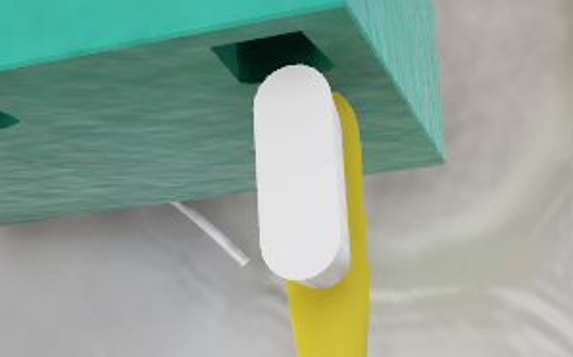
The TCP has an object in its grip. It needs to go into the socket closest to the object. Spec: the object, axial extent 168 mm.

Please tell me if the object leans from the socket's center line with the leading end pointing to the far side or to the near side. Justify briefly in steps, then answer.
If it were straight, the object would be seen about 70° from end-on
It's seen about 63° from end-on
Its tail end leans 70 - 63 = 7° to the near side, so its leading end points to the far side
Answer: Far side
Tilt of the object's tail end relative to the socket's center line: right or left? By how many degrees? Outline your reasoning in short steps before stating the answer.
Leading end at (304, 82)
30 mm back along its center line: (317, 290)
If it were straight, that would be at (319, 296)
The difference has a component of 1.4 px left
At about 7.45 px/mm, that's 1.4 / 7.45 = 0.2 mm
Its tail end leans asin(0.2 / 30) = 0° that way
Answer: 0°
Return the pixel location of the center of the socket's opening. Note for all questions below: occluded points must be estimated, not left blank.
(274, 60)
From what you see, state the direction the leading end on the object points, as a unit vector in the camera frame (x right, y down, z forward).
[-0.06, -0.98, 0.21]
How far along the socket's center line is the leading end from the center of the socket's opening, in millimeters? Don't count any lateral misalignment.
2.8 mm
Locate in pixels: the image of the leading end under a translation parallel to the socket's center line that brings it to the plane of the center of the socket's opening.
(303, 63)
